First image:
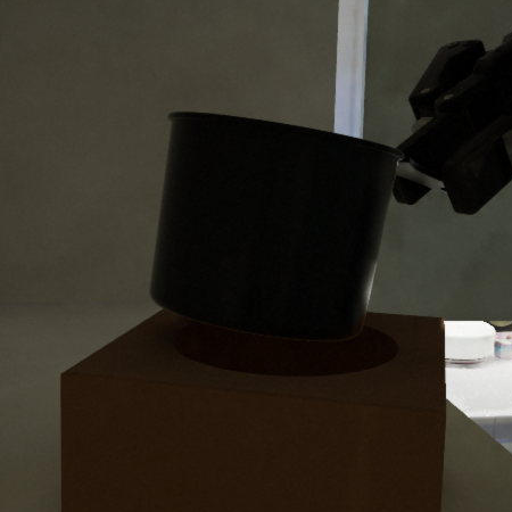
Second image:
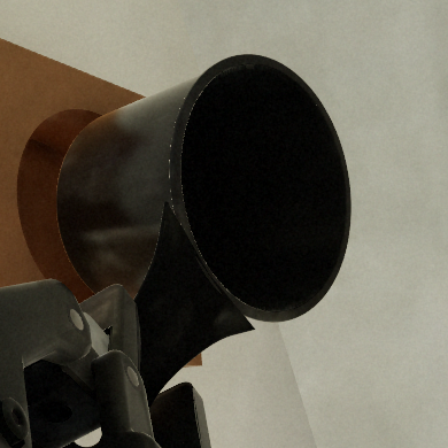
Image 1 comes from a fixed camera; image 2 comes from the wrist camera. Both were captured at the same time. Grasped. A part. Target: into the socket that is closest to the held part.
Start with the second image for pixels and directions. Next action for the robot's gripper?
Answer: Swing the part's back end 4° up in the image and 9° away from the camera, pivoting on its leading end. Shift the part 3.7 mm up in the image and 9.7 mm towards the camera. Then slide it straight in.
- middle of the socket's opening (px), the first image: (284, 340)
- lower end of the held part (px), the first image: (254, 317)
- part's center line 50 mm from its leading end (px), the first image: (280, 167)
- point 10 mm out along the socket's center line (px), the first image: (285, 310)
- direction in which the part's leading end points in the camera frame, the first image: [-0.17, 0.98, 0.04]
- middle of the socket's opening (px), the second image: (99, 211)
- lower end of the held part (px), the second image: (134, 212)
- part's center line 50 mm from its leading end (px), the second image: (243, 191)
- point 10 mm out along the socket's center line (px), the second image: (120, 205)
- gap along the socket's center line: 7.1 mm
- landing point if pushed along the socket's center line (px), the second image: (119, 216)
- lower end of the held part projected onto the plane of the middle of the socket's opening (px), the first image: (253, 338)

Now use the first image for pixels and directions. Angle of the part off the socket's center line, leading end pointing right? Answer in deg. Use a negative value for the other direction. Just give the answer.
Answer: -8
